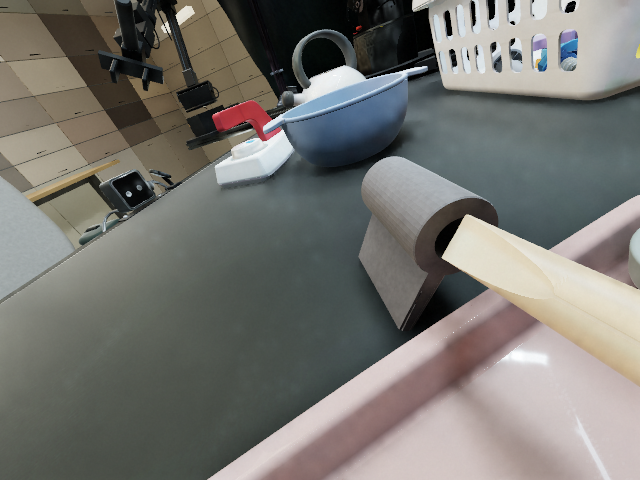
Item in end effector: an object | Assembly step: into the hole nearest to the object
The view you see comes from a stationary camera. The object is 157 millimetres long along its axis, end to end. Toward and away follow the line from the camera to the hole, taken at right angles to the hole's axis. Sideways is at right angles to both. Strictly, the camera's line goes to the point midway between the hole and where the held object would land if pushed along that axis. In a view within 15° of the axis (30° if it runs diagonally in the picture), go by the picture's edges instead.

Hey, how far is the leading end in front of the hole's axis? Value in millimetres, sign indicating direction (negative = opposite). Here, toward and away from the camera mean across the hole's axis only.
4
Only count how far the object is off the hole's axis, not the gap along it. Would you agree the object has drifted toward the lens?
Yes
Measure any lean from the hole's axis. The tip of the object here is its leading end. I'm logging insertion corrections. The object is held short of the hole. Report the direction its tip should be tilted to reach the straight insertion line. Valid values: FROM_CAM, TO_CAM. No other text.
FROM_CAM
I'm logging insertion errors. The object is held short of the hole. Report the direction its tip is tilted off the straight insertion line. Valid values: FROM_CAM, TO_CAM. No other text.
TO_CAM
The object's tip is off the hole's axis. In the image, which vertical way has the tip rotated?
Down
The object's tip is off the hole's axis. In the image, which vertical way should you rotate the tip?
Up
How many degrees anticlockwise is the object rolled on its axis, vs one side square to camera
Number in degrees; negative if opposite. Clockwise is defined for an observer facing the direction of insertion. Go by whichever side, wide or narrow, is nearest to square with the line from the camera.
8
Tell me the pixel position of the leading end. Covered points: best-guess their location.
x=456, y=237
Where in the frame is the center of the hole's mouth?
x=456, y=239
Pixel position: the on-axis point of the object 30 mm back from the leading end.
x=594, y=312
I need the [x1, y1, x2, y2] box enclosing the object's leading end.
[439, 213, 473, 259]
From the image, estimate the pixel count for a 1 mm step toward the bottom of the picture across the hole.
3.8
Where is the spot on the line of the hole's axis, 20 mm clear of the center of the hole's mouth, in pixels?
x=514, y=285
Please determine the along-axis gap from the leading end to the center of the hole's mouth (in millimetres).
3 mm
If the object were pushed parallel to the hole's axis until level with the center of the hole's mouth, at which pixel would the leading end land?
x=448, y=231
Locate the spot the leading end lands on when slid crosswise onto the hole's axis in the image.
x=464, y=245
